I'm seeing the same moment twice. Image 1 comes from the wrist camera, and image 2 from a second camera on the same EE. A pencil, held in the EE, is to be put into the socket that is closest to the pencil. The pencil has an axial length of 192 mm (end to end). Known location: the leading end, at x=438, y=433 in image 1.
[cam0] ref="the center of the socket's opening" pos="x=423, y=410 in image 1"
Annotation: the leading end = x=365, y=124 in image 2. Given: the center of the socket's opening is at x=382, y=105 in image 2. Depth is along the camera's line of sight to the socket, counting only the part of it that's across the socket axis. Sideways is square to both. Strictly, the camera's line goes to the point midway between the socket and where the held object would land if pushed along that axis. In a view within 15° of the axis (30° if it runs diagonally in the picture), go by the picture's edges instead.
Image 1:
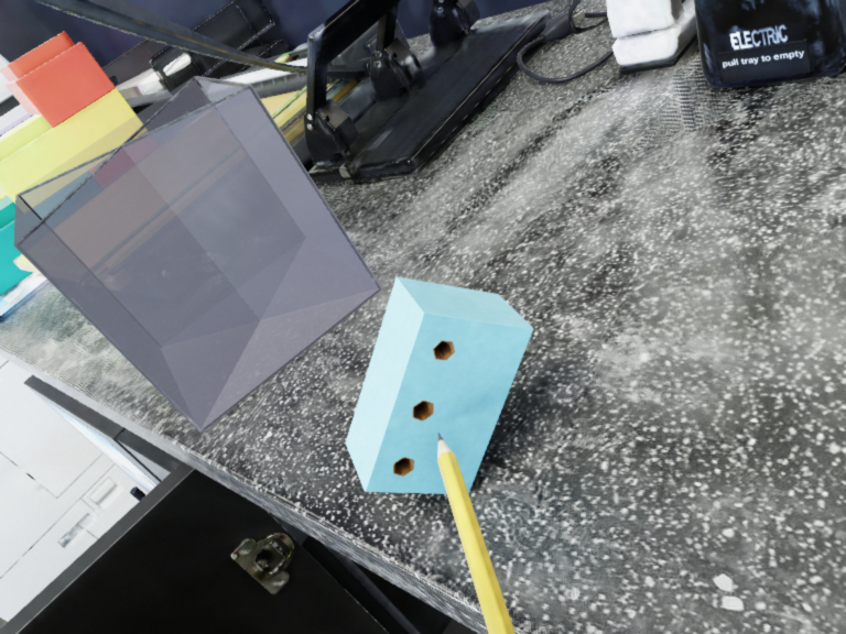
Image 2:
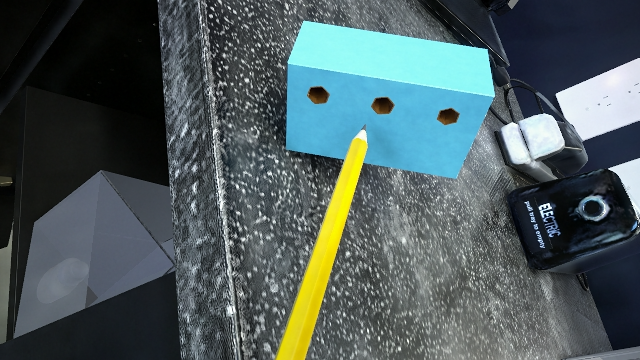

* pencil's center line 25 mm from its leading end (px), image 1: x=452, y=477
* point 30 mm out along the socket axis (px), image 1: x=450, y=456
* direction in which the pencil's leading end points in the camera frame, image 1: [-0.18, -0.50, 0.85]
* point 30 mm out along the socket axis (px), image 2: x=376, y=156
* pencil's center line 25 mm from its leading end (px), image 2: x=353, y=160
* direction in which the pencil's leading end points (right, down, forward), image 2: [0.25, -0.63, 0.74]
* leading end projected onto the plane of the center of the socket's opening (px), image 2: x=366, y=114
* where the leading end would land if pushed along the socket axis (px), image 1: x=432, y=423
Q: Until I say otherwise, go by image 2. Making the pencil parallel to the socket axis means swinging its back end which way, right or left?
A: right
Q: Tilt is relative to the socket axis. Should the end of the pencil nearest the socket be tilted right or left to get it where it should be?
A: left
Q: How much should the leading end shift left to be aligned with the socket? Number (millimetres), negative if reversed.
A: -6.1
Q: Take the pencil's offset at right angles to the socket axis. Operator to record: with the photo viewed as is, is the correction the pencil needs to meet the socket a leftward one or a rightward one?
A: Rightward
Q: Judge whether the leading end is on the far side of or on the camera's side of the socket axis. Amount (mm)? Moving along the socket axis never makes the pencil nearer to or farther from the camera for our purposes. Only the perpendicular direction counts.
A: far side, 5.7 mm
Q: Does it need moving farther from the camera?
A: No.
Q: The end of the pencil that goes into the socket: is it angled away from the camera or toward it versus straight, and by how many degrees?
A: Away from the camera, 7°
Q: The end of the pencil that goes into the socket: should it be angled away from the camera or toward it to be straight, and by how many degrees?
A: Toward the camera, 7°
